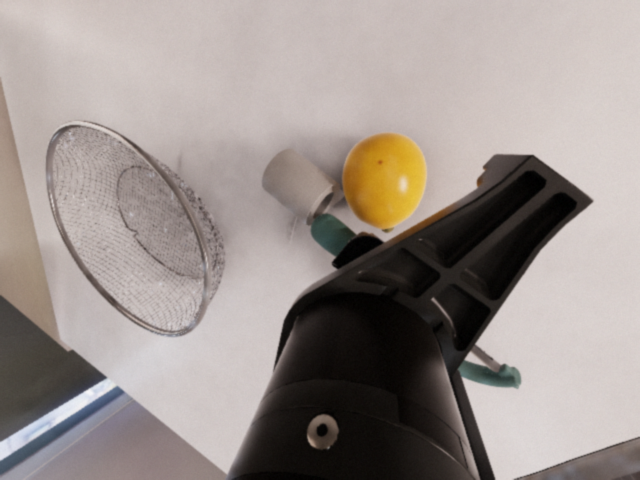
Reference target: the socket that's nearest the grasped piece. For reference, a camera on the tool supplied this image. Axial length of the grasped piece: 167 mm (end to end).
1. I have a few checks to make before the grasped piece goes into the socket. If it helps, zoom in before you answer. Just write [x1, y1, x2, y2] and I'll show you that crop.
[260, 160, 360, 260]
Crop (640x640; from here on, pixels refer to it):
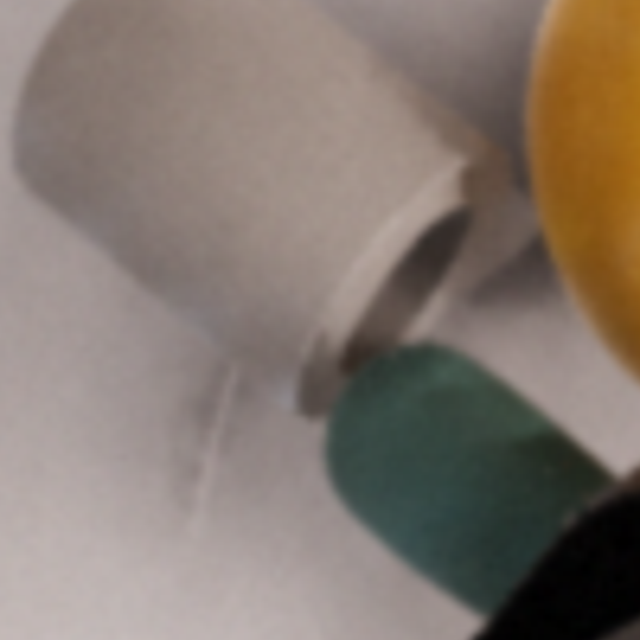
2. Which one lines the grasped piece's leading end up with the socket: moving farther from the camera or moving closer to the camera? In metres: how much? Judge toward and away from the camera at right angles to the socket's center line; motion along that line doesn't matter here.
Can't tell exactly from this view: probably between 0.0070 m closer and 0.0050 m farther. A closer look or another angle would help.
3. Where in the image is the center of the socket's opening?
[406, 292]
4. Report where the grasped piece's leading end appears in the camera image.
[351, 386]
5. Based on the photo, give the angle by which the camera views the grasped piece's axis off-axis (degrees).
73
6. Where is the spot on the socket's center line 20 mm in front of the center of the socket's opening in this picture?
[531, 392]
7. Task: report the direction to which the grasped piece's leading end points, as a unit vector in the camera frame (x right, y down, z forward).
[-0.74, -0.63, 0.23]
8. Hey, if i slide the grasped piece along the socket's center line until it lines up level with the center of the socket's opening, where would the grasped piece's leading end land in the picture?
[334, 372]
